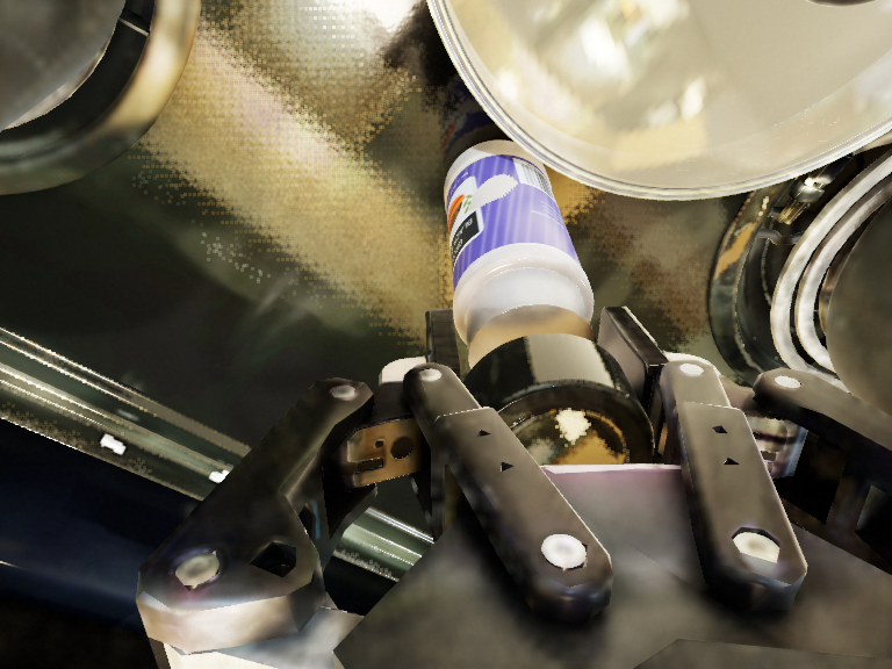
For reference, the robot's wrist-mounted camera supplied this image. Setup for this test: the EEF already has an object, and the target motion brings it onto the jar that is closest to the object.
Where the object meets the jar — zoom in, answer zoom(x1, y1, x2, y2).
zoom(410, 170, 740, 500)
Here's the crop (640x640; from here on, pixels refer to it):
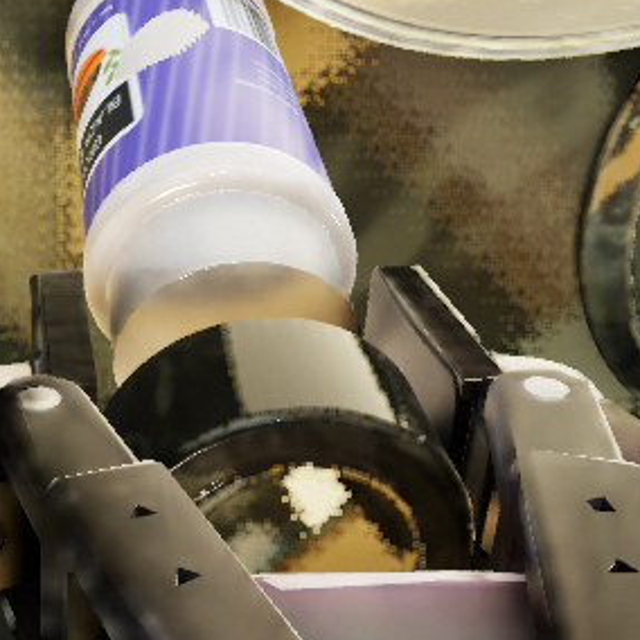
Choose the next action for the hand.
Tilt the object's rear end 3° to the left and 11° away from the viewer, pivoting on its leading end. Shift the object 0.65 cm away from the viewer. Then guide it straight on.
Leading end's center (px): (256, 459)
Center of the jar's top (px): (236, 359)
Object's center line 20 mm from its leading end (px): (287, 564)
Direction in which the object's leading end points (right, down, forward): [-0.04, -0.50, 0.86]
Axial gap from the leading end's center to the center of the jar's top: 2.56 cm
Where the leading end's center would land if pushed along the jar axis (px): (229, 329)
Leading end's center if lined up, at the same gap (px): (264, 489)
